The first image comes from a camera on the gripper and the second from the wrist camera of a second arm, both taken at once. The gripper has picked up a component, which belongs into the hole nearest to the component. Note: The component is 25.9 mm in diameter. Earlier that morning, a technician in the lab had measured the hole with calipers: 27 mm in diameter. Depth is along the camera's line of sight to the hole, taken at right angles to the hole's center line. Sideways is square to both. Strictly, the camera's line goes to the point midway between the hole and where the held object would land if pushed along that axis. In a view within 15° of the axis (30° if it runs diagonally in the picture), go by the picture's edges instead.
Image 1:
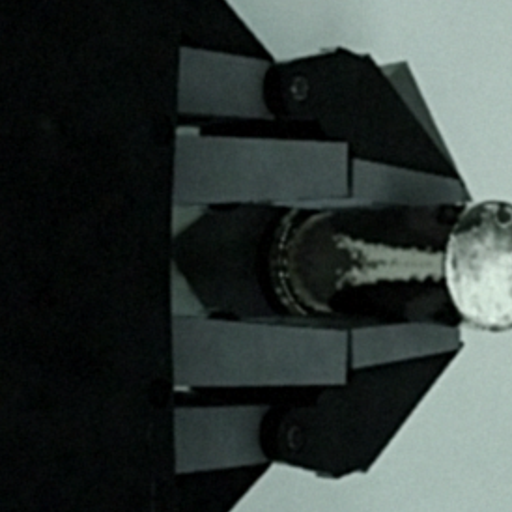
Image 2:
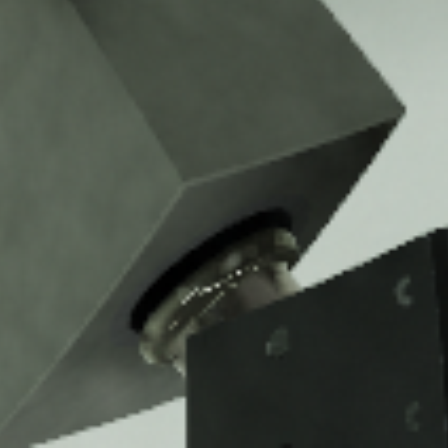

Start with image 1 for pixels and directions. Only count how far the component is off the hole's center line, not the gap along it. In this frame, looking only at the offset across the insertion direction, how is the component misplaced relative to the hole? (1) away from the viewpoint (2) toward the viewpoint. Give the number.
1
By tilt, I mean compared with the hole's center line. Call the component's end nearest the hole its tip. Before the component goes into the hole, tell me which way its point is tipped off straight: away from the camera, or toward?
Away
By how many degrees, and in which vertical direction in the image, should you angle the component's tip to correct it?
3° up
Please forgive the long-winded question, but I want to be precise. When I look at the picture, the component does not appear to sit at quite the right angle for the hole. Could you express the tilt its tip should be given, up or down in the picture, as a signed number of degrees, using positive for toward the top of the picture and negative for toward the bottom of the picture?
+3°
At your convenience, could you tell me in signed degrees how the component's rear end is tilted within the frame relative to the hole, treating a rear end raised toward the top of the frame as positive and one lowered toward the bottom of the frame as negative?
+3°
